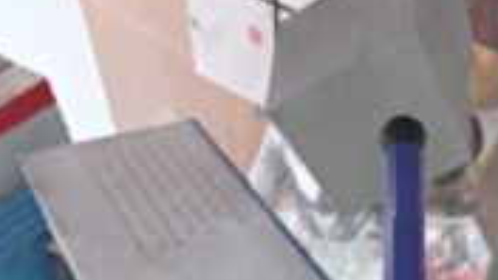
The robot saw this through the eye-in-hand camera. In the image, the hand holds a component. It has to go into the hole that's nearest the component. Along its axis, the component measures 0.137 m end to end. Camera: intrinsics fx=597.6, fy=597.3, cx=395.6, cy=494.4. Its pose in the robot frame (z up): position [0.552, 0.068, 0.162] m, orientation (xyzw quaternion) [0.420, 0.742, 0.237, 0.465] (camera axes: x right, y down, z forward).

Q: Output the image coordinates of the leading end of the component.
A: [404, 157]
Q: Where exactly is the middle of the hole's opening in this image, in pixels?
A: [403, 138]
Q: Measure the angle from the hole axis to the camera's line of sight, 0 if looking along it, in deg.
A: 34.8
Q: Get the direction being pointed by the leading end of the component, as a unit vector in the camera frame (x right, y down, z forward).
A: [0.01, -0.95, 0.31]
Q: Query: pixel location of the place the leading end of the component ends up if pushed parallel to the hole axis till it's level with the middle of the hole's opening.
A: [404, 106]
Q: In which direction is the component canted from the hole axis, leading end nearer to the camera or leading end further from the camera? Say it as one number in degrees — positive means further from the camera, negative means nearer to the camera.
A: -6.6
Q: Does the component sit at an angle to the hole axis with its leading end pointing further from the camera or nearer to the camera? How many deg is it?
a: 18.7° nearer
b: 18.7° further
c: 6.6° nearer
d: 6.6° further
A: c
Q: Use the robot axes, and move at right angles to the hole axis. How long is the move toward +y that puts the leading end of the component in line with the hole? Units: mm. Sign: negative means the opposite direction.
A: 1.1
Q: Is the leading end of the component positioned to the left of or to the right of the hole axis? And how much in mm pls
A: 0.4 mm right
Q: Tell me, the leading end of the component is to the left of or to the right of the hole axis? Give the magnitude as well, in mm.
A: 0.4 mm right
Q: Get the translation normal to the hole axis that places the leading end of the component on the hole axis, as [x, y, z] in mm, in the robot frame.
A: [7.4, 1.1, -0.6]
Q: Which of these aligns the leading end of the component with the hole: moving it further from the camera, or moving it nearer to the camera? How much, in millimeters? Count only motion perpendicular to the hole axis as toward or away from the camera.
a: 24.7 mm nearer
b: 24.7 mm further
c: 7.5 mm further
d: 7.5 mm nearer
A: c
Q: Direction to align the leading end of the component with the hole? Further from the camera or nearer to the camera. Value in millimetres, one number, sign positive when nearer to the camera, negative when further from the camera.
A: -7.5
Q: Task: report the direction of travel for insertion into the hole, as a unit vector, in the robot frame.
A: [0.00, -0.49, -0.87]
